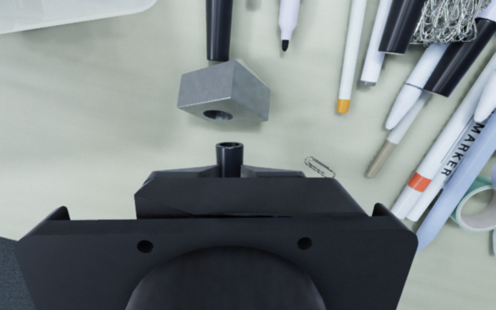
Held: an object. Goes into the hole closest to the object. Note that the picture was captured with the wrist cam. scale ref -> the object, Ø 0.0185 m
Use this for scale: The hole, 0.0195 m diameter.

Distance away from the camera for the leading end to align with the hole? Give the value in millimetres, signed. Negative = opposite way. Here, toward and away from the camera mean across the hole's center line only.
-4
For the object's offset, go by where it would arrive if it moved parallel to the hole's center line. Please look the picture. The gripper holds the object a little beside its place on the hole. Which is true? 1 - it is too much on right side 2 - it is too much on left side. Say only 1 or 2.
1
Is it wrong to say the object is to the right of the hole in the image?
No
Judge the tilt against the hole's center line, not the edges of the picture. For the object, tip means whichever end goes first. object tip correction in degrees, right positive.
8
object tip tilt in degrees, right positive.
-8
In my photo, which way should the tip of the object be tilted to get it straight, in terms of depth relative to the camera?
Away from the camera
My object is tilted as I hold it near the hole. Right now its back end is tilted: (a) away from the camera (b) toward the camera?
a
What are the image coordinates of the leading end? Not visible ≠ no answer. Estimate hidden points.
(229, 144)
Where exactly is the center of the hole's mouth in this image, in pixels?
(218, 115)
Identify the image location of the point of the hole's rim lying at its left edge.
(202, 113)
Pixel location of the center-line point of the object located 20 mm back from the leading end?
(229, 173)
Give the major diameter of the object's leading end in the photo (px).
29 px
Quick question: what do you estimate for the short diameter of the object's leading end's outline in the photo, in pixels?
6 px
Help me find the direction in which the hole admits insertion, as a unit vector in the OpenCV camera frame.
[0.10, -0.98, 0.16]
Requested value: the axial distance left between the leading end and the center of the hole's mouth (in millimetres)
17 mm
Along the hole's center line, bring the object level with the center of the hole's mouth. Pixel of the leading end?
(232, 119)
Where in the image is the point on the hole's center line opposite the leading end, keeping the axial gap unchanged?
(215, 141)
